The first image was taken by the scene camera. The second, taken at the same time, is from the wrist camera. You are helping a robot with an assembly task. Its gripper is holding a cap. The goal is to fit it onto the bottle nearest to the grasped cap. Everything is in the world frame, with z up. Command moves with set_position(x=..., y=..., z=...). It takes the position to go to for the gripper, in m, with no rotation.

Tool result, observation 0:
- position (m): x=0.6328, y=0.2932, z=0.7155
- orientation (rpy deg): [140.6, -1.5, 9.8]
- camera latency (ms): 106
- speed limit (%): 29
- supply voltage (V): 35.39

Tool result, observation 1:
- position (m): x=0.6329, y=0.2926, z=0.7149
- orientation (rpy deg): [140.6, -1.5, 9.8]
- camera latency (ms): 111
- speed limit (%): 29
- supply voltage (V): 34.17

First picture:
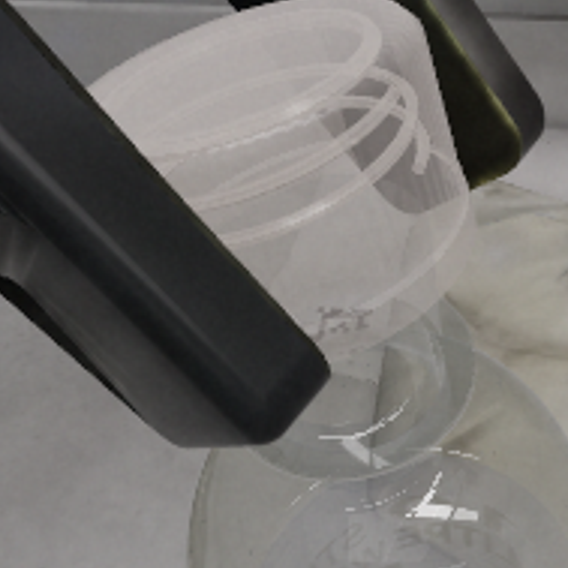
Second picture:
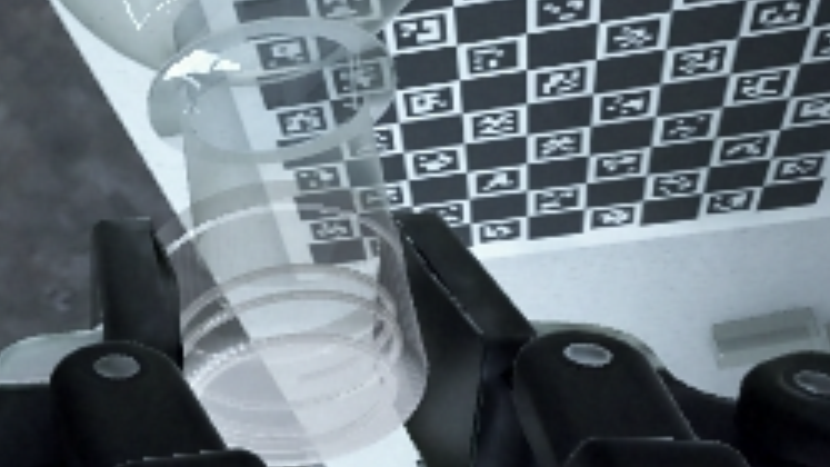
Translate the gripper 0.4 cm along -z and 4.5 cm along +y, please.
set_position(x=0.6329, y=0.3376, z=0.7109)
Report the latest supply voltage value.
34.17 V
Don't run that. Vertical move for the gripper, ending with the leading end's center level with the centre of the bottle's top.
set_position(x=0.6329, y=0.2926, z=0.6950)
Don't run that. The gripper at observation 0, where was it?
x=0.6328, y=0.2932, z=0.7155
